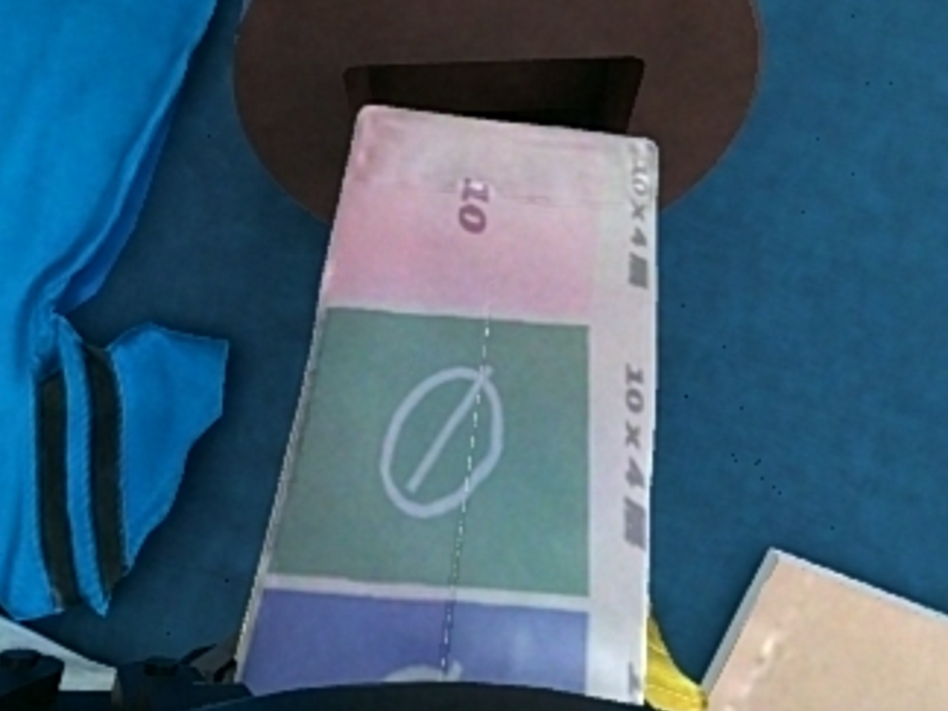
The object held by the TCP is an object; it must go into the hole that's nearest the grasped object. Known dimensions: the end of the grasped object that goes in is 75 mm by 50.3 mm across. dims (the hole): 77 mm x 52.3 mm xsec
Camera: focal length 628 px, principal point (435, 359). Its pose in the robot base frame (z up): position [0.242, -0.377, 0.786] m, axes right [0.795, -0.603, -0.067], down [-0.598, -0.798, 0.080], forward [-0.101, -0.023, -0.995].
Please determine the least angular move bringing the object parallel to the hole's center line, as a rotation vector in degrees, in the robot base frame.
[2, 3, 6]
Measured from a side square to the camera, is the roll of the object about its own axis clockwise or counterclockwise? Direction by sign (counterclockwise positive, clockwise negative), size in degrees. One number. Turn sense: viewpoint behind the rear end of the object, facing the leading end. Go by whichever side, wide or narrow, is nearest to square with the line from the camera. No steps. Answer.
-3.1
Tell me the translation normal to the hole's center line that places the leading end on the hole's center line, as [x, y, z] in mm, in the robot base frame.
[-1.3, 1.7, 1.2]
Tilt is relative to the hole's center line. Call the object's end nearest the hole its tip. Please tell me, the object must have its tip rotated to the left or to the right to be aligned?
To the left.
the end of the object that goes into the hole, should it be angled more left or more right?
left
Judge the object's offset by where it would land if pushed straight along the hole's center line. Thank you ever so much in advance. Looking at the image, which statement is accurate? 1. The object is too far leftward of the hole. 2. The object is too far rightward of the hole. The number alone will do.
2
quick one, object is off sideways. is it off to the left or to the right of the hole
to the right
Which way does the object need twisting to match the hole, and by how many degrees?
Counterclockwise, 5.6°
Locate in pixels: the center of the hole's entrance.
(489, 136)
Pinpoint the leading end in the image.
(497, 177)
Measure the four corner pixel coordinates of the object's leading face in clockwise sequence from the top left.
(364, 95), (657, 135), (601, 240), (374, 209)
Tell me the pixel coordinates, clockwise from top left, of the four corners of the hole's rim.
(337, 66), (650, 55), (608, 190), (370, 195)
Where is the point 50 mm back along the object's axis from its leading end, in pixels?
(478, 340)
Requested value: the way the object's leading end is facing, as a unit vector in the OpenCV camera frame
[0.13, -0.92, 0.36]
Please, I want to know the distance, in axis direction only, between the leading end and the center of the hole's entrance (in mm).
13.4 mm
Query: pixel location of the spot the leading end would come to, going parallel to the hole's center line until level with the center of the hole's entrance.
(496, 139)
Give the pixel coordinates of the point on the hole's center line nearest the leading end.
(490, 174)
